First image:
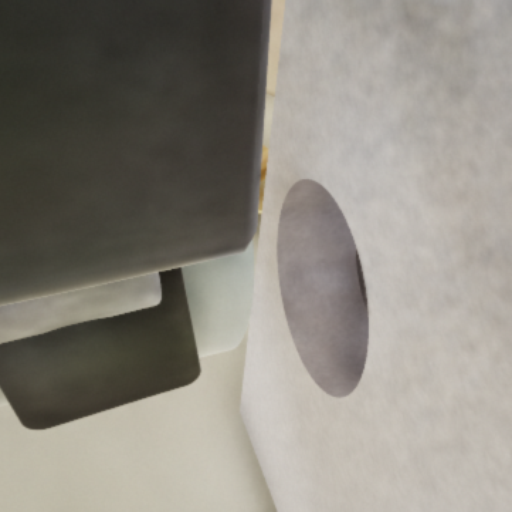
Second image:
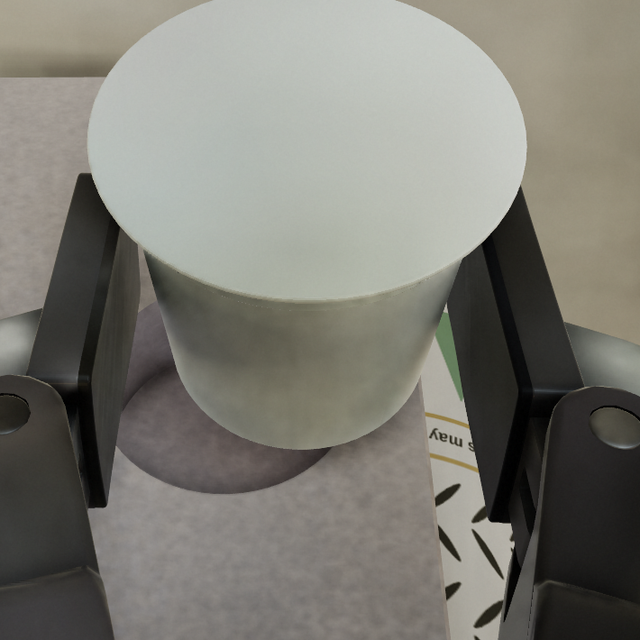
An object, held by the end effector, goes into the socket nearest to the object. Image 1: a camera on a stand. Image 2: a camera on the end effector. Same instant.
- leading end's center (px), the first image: (219, 249)
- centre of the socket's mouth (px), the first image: (315, 288)
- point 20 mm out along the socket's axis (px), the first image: (208, 308)
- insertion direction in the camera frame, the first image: [0.85, -0.14, 0.51]
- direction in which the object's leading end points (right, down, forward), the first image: [0.82, -0.07, 0.56]
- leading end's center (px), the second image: (298, 336)
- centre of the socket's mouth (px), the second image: (226, 378)
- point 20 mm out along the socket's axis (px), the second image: (221, 297)
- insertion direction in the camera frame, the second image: [0.03, 0.71, 0.71]
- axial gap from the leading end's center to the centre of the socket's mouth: 15 mm
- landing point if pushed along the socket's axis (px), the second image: (297, 396)
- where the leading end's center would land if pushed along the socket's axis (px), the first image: (296, 238)

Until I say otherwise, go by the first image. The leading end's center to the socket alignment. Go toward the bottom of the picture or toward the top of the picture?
down

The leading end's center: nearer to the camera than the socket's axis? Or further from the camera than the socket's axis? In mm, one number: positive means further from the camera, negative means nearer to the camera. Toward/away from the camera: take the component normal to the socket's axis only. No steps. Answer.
+6

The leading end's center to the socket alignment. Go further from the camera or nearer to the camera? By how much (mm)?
6 mm nearer

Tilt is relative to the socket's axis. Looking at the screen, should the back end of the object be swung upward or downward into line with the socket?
downward

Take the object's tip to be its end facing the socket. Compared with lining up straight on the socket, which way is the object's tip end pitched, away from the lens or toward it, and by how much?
Away from the lens, 3.3°

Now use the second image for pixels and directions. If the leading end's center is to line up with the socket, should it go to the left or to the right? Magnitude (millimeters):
11 mm left
